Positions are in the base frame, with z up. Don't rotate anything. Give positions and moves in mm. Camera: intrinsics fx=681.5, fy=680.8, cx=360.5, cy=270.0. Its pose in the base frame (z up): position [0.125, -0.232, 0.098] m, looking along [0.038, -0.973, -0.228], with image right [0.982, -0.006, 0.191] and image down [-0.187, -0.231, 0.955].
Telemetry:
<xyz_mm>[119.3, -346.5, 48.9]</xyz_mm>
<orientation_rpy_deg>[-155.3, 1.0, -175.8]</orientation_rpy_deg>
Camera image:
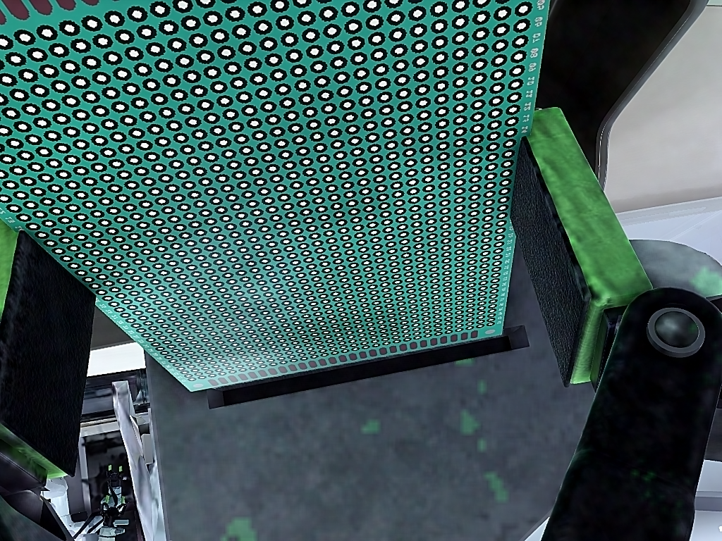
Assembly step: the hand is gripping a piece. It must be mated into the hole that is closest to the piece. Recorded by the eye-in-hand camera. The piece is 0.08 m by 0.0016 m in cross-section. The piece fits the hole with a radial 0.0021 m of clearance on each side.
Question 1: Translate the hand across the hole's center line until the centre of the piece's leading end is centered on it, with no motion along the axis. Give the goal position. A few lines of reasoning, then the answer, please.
Now at [119.3, -346.5, 48.9]
Move by [5.9, 0.0, 2.2]
x: 119.3 + 5.9 = 125.2
y: -346.5 + 0.0 = -346.5
z: 48.9 + 2.2 = 51.1
=> [125.2, -346.5, 51.1]
